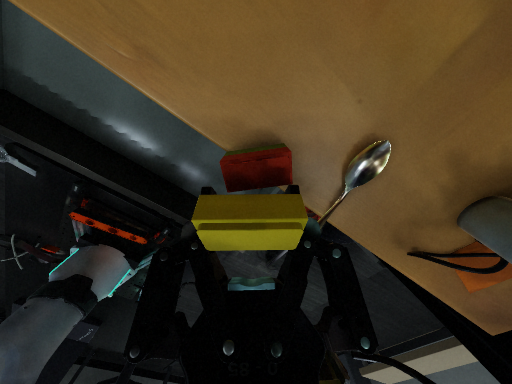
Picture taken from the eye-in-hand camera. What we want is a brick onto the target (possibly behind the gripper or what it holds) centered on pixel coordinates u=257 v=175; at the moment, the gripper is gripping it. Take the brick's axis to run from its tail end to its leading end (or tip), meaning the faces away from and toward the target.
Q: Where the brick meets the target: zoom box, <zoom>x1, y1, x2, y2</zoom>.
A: <zoom>140, 90, 310, 260</zoom>
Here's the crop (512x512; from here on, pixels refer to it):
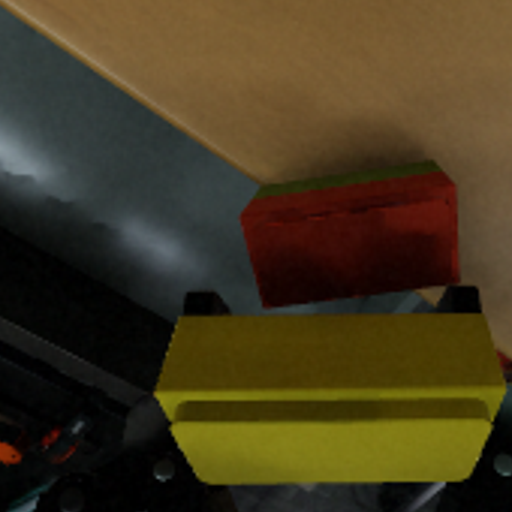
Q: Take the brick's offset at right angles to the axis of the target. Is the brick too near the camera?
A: No
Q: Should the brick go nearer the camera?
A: Yes
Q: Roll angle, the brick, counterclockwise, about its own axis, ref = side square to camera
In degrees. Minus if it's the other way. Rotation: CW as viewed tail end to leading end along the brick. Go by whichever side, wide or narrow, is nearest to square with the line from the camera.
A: +2.0
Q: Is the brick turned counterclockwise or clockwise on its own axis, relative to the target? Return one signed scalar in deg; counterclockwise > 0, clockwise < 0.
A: -8.1
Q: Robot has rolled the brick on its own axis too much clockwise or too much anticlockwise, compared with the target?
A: clockwise
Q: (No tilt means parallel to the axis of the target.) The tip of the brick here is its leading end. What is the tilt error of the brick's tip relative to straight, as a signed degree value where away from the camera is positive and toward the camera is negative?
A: -19.1°
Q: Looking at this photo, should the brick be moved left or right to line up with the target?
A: It should be moved right.
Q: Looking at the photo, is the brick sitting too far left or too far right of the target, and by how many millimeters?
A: Too far left, 4 mm
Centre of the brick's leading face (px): (334, 358)
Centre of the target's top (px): (353, 256)
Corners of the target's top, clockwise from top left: (244, 227), (451, 197), (455, 285), (266, 309)
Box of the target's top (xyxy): [244, 197, 455, 309]
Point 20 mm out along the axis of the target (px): (354, 285)
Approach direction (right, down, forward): [0.00, -0.46, 0.89]
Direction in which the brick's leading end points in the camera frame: [-0.01, -0.73, 0.69]
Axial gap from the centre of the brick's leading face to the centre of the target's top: 3.8 cm
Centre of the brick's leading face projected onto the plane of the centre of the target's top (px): (338, 289)
